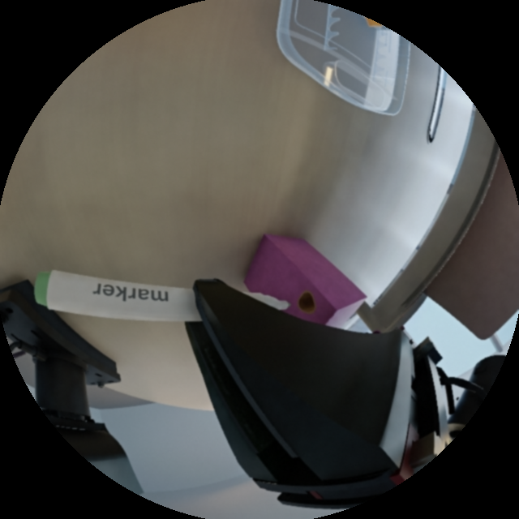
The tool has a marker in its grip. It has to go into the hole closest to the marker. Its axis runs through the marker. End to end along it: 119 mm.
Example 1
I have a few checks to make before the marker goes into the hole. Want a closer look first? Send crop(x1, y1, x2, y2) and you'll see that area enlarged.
crop(240, 250, 340, 350)
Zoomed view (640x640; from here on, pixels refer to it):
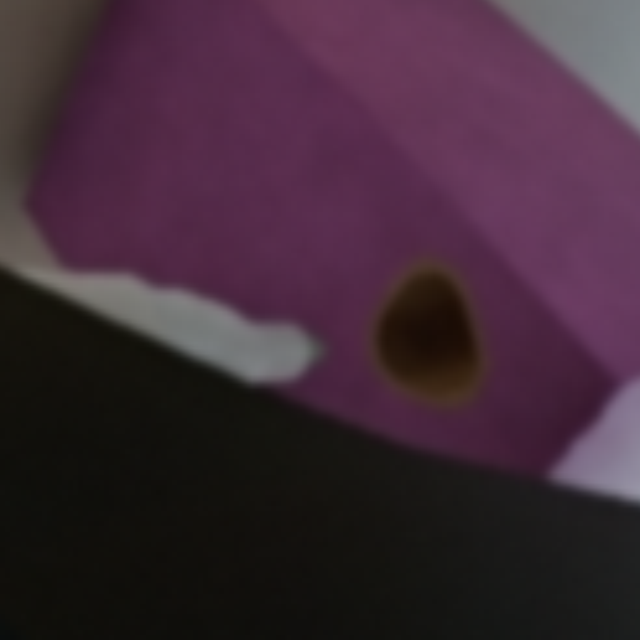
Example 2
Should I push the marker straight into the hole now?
No. Swing the marker's rear end 6° down in the image and 8° farther from the camera, pivoting on its leading end. Move the marker 0.0012 m down in the image and 0.0007 m closer to the camera. Then guide it straight in.
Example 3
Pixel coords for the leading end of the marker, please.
(321, 349)
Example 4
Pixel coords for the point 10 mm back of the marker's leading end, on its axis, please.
(251, 353)
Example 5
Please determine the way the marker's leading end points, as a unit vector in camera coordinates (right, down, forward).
[0.73, 0.15, 0.66]
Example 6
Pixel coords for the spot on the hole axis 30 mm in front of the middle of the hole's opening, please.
(199, 389)
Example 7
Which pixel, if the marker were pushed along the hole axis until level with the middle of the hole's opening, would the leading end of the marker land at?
(419, 327)
